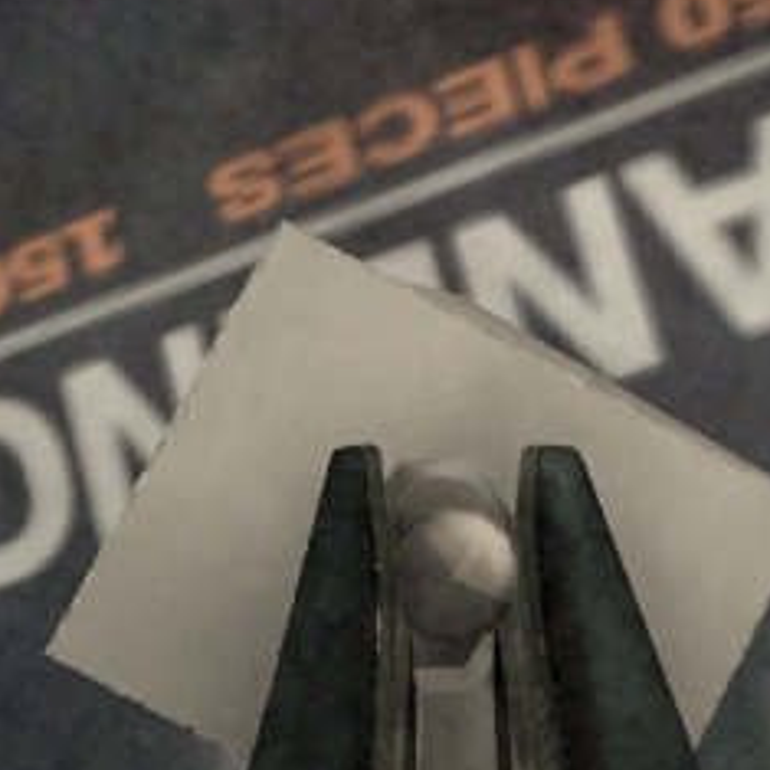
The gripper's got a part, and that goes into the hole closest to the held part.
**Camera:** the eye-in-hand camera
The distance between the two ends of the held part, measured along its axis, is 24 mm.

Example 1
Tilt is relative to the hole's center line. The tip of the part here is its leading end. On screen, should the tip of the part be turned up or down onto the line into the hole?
down

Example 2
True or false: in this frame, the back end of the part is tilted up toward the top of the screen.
False

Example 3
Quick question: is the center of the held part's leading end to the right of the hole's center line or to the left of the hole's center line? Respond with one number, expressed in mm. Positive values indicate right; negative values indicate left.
1.2

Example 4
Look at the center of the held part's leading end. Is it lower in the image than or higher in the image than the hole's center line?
higher

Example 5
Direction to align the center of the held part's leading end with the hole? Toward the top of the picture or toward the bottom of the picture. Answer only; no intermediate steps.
down
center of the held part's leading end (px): (437, 522)
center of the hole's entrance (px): (417, 597)
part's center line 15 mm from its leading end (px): (448, 556)
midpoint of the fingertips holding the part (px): (441, 508)
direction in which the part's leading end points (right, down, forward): [-0.07, -0.03, 1.00]

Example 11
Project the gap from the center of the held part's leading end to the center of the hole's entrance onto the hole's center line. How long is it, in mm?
Hard to tell from nearly end-on: roughly 0 to 12 mm. A look from the side would settle it.
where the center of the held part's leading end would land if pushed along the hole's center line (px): (433, 516)
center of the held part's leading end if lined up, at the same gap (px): (421, 606)
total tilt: 5°
